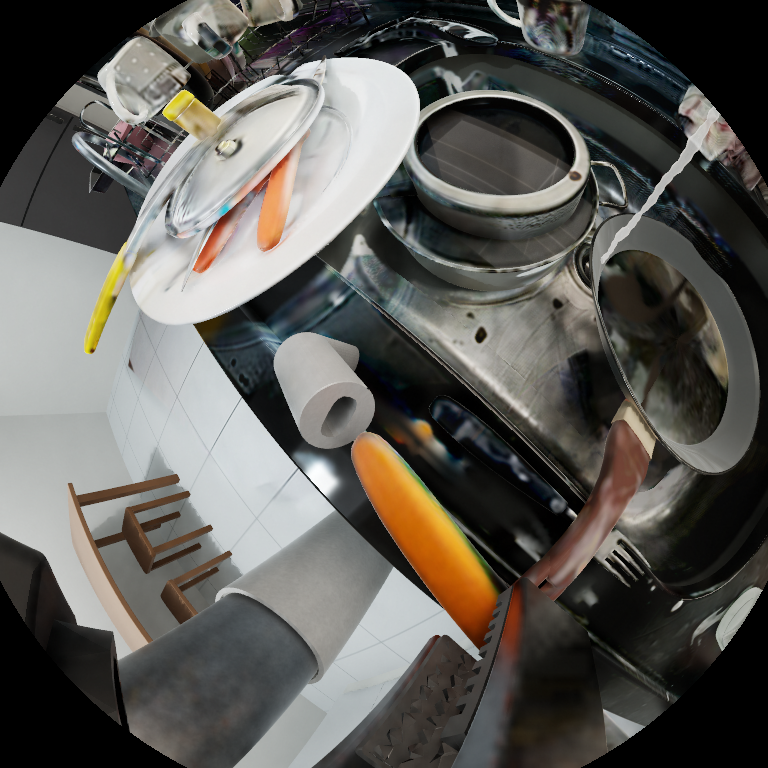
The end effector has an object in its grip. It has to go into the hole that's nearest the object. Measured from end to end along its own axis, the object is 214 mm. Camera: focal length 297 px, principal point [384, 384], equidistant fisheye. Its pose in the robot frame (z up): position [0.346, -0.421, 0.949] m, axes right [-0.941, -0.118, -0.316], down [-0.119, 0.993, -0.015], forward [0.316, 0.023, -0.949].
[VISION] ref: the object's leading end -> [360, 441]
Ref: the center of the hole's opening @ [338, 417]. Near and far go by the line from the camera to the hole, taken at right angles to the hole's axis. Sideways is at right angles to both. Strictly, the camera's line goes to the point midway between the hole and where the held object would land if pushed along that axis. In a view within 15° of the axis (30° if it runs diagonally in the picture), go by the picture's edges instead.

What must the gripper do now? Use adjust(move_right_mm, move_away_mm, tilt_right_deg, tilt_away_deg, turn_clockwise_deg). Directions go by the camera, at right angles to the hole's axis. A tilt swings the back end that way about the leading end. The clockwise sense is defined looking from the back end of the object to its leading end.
adjust(-1.9, -5.6, 0, 1, 0)
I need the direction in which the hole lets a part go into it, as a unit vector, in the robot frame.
[0.74, -0.42, -0.53]
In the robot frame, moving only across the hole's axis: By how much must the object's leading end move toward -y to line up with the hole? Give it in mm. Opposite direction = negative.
2.5
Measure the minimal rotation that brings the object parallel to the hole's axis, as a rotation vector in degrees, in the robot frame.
[0, -1, 0]
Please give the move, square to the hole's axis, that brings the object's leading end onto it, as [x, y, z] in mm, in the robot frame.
[2.1, -2.5, 4.9]
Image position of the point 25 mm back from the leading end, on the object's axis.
[396, 492]
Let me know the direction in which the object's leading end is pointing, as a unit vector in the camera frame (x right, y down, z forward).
[-0.47, -0.49, 0.74]
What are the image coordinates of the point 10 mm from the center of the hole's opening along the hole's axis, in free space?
[349, 434]
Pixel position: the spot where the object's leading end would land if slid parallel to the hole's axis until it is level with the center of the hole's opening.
[349, 424]
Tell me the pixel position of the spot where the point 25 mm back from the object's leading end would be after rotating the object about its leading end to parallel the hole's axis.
[396, 492]
